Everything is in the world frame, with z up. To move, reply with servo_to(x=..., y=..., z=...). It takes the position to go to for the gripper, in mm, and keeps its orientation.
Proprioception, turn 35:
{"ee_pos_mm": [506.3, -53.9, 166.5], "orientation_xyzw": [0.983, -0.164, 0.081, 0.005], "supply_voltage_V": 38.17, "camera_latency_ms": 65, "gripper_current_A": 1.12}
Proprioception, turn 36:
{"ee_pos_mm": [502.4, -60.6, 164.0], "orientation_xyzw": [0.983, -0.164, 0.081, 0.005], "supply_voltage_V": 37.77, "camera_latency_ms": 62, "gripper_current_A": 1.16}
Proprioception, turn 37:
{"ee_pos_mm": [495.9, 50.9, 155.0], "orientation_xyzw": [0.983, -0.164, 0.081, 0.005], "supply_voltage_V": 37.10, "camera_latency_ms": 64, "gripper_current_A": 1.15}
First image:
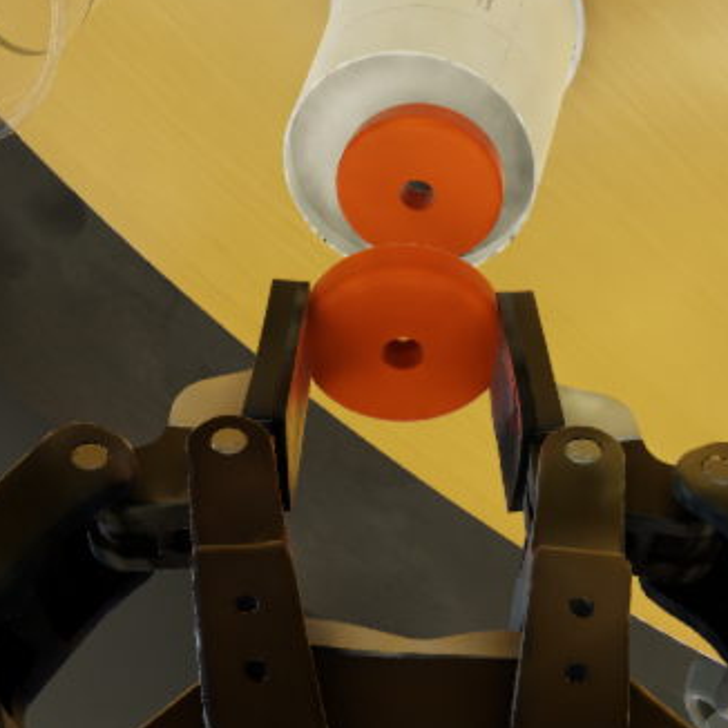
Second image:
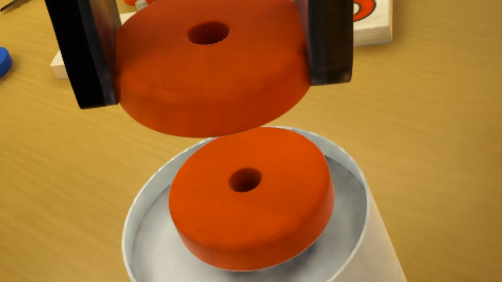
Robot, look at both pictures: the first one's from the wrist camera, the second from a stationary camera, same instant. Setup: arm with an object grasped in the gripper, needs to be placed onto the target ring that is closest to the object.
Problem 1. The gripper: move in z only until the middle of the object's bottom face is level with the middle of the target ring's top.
servo_to(x=495.9, y=50.9, z=120.6)
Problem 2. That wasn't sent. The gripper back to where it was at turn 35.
servo_to(x=506.3, y=-53.9, z=166.5)
